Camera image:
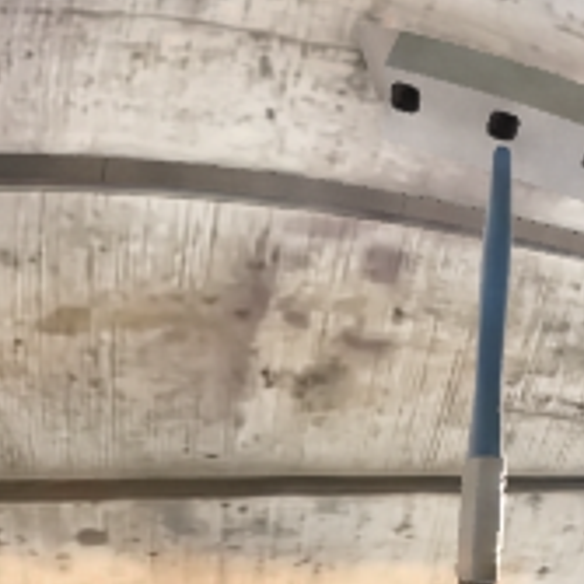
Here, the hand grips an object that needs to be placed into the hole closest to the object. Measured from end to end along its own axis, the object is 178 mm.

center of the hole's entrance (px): [502, 126]
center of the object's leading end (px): [502, 146]
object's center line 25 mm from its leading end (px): [498, 211]
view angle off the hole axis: 54.4 degrees
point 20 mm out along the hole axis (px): [486, 173]
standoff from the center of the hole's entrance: 8 mm
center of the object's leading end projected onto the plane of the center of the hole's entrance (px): [508, 127]
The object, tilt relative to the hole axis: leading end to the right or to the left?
left
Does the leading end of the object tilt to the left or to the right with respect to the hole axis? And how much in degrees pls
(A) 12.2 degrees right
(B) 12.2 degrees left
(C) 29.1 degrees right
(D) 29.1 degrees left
B
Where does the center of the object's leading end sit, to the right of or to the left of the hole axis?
right
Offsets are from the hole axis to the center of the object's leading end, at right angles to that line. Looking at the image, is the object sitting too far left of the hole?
No
